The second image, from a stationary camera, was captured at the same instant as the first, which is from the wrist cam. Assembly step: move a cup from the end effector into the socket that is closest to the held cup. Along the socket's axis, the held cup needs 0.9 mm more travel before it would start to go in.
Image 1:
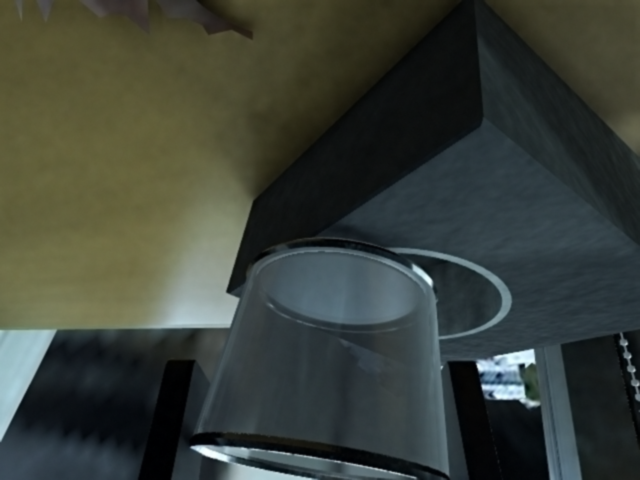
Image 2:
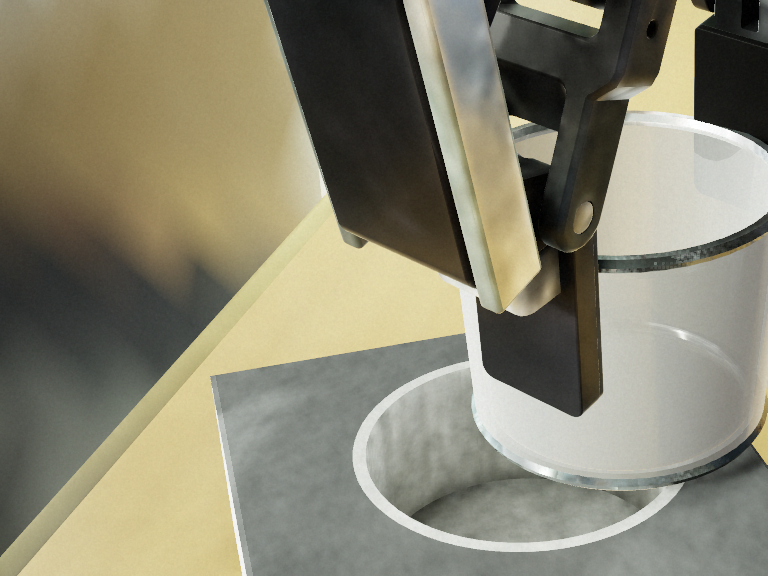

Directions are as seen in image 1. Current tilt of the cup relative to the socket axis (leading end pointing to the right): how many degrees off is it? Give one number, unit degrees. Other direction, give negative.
0
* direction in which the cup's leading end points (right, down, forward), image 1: [0.14, -0.83, 0.54]
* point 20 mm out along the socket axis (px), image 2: (517, 356)
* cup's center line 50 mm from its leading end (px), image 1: (317, 465)
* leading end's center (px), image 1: (340, 284)
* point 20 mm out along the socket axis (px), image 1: (396, 363)
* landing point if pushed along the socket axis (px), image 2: (617, 414)
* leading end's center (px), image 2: (617, 410)
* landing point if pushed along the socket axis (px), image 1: (341, 282)
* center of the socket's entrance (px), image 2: (521, 443)
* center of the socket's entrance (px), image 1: (400, 302)
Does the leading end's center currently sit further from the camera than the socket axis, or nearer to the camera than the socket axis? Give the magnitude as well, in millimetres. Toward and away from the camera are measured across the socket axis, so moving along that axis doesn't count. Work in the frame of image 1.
nearer, 9.9 mm
